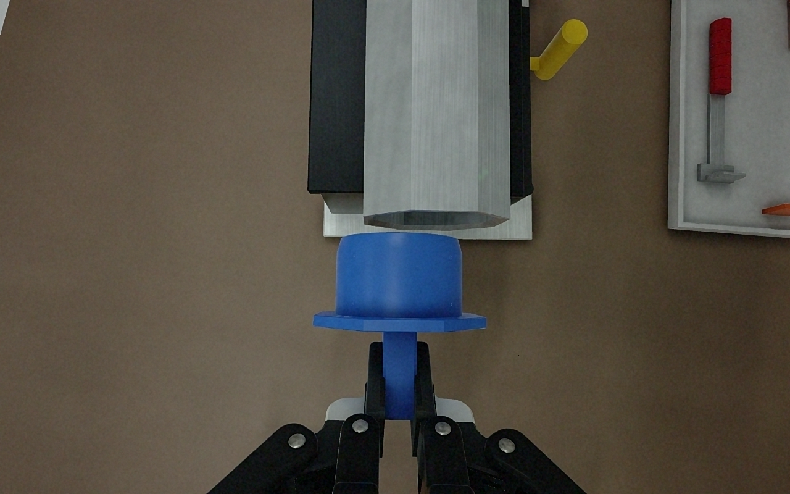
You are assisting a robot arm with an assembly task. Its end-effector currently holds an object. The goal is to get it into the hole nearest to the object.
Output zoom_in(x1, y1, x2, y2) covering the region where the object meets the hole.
zoom_in(200, 104, 590, 494)
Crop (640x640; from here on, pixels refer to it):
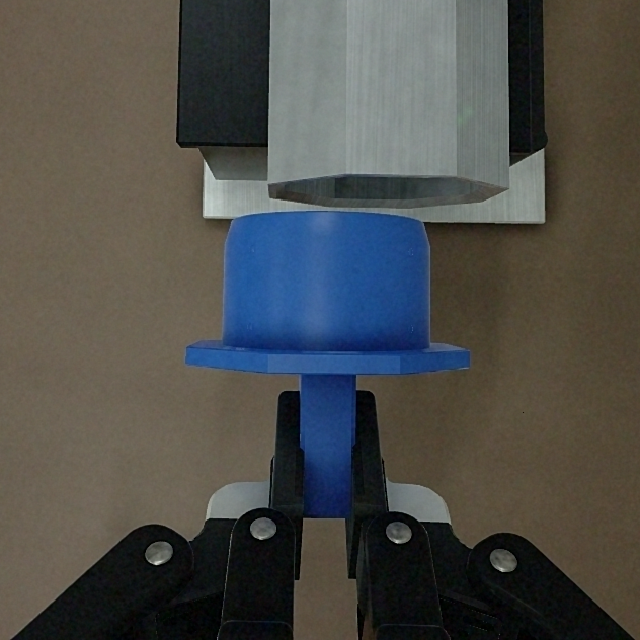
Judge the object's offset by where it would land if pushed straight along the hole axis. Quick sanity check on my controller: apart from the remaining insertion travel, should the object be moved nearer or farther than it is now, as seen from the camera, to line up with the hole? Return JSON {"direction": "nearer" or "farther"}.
{"direction": "farther"}
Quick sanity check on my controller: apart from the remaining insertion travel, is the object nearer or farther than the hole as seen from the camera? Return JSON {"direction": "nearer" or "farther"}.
{"direction": "nearer"}
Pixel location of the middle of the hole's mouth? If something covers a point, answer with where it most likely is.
(382, 194)
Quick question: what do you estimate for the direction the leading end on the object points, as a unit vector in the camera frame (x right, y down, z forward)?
[0.01, -1.00, 0.09]
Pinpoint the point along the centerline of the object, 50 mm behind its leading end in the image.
(324, 435)
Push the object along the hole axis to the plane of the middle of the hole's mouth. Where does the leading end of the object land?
(328, 187)
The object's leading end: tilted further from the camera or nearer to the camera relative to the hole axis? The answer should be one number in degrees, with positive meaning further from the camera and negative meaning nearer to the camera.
1
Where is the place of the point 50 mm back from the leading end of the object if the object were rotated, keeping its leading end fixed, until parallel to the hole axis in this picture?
(325, 435)
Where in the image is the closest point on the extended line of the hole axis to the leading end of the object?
(382, 227)
